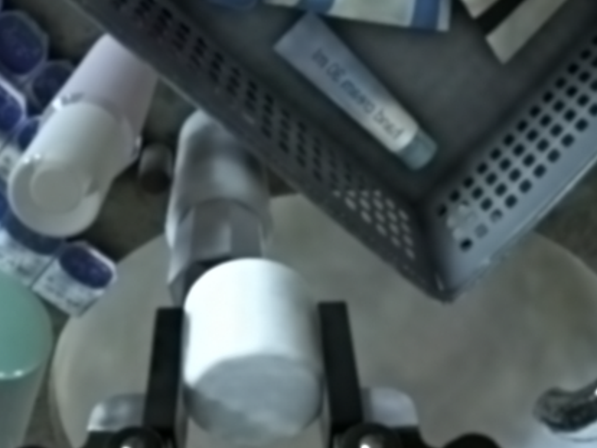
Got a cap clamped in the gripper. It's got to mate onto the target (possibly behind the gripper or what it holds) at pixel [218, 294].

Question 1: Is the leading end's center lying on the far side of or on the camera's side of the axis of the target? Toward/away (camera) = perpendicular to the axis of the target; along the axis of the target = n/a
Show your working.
Leading end at [250, 308], target at [218, 294]
Gap along the axis ≈ 11.6 mm
Pushed straight on, it lands at [249, 284]
Its miss has a component of 9.6 px towards the camera
Scale that way ≈ 2.94 px/mm
Offset = 9.6 / 2.94 = 3.3 mm
Answer: camera's side
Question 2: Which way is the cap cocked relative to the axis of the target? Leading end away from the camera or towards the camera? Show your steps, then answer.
Leading end at [250, 308]
30 mm back along its center line: [254, 389]
If it were straight, that would be at [254, 385]
The difference has a component of 4.3 px away from the camera
At about 3.17 px/mm, that's 4.3 / 3.17 = 1.4 mm
Its rear end leans asin(1.4 / 30) = 3° that way, so its leading end points towards the camera
Answer: towards
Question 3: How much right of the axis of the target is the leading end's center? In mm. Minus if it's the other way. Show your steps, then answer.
Leading end at [250, 308], target at [218, 294]
Gap along the axis ≈ 11.6 mm
Pushed straight on, it lands at [249, 284]
Its miss has a component of 30.8 px right
Scale that way ≈ 3.59 px/mm
Offset = 30.8 / 3.59 = 8.6 mm
Answer: 8.6
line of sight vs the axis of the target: 35 degrees
